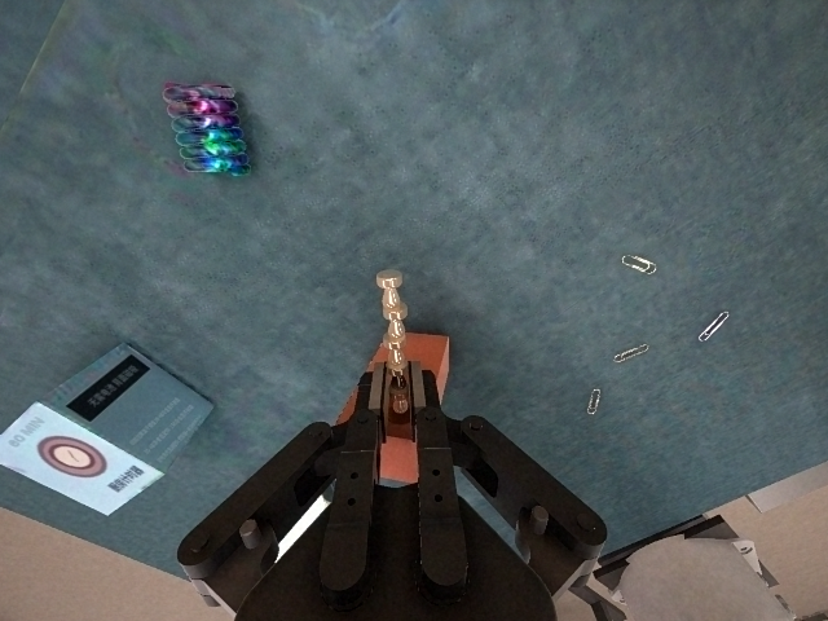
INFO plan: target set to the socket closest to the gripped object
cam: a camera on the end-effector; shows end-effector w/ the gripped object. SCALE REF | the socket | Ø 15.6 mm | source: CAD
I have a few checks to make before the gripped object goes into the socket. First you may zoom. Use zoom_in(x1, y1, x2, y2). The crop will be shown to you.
zoom_in(360, 320, 490, 450)
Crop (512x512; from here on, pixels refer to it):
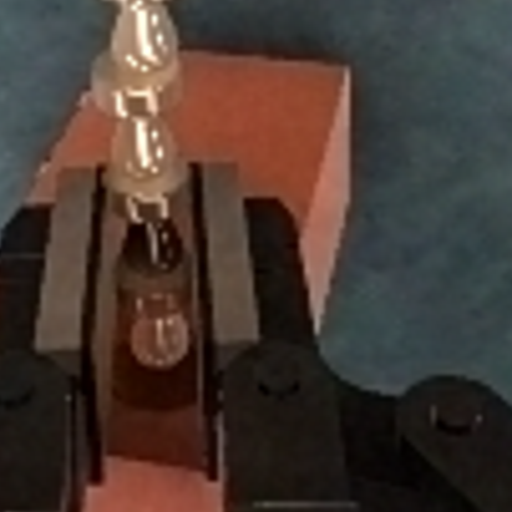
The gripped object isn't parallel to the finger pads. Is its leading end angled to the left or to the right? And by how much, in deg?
right, 1°
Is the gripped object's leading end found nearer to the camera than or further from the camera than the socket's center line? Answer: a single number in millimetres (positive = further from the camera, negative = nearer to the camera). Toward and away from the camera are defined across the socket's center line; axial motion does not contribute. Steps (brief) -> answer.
Leading end at [160, 352], socket at [164, 368]
Gap along the axis ≈ 0.2 mm
Pushed straight in, it lands at [161, 354]
Its miss has a component of 14.2 px further from the camera
Scale that way ≈ 5.03 px/mm
Offset = 14.2 / 5.03 = 2.8 mm
=> 2.8
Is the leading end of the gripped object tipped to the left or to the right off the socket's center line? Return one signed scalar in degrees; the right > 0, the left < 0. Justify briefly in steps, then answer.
Leading end at [160, 352]
50 mm back along its center line: [137, 60]
If it were straight, that would be at [140, 54]
The difference has a component of 3.1 px to the left
At about 7.94 px/mm, that's 3.1 / 7.94 = 0.4 mm
Its back end leans asin(0.4 / 50) = 0° that way
=> 0
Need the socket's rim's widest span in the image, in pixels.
110 px
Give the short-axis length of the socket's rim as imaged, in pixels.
79 px
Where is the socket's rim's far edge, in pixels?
[161, 329]
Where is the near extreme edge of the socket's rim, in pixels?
[167, 409]
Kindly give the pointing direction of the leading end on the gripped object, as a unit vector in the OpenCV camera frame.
[0.04, 0.88, 0.48]
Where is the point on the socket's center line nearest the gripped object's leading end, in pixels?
[164, 366]
